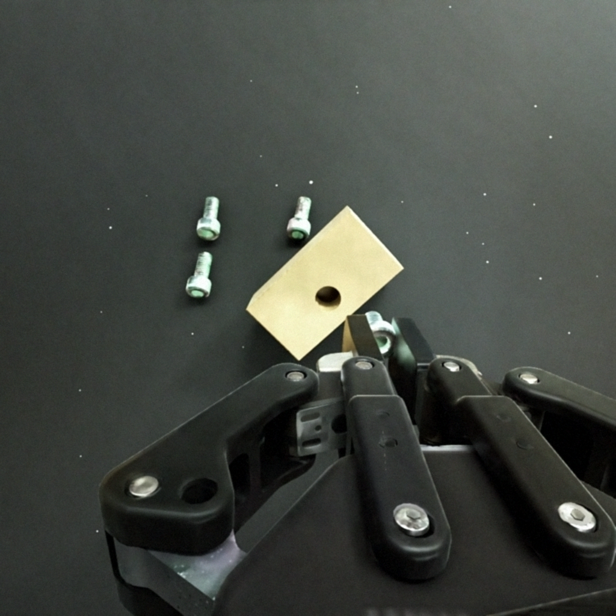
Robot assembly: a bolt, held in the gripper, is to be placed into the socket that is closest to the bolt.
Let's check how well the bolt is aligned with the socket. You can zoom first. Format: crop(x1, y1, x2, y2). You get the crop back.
crop(300, 230, 450, 380)
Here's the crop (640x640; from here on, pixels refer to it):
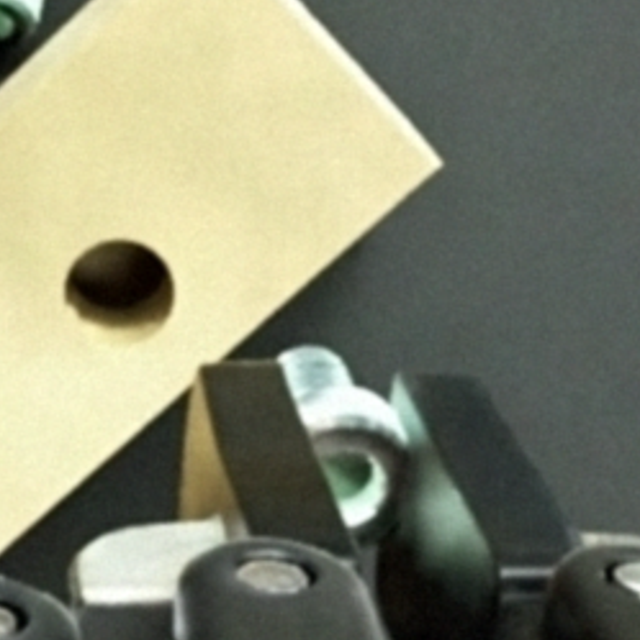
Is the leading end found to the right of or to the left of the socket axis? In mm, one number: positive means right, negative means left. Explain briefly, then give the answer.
Leading end at (307, 385), socket at (119, 293)
Gap along the axis ≈ 18.0 mm
Pushed straight in, it lands at (287, 329)
Its miss has a component of 157.0 px right
Scale that way ≈ 10.01 px/mm
Offset = 157.0 / 10.01 = 15.7 mm
=> 15.7
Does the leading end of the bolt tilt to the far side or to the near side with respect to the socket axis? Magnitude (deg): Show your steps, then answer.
Leading end at (307, 385)
20 mm back along its center line: (338, 469)
If it were straight, that would be at (333, 461)
The difference has a component of 8.2 px to the far side
At about 11.31 px/mm, that's 8.2 / 11.31 = 0.7 mm
Its back end leans asin(0.7 / 20) = 2° that way, so its leading end points to the near side
=> 2° to the near side
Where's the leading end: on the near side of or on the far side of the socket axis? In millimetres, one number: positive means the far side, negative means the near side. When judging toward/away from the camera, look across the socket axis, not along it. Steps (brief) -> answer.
Leading end at (307, 385), socket at (119, 293)
Gap along the axis ≈ 18.0 mm
Pushed straight in, it lands at (287, 329)
Its miss has a component of 70.2 px to the far side
Scale that way ≈ 9.53 px/mm
Offset = 70.2 / 9.53 = 7.4 mm
=> 7.4
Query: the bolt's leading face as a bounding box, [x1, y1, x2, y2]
[266, 347, 348, 423]
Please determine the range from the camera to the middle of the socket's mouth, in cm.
20.1 cm
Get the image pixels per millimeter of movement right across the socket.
10.0
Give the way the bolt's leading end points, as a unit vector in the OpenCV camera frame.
[0.00, -0.32, 0.95]
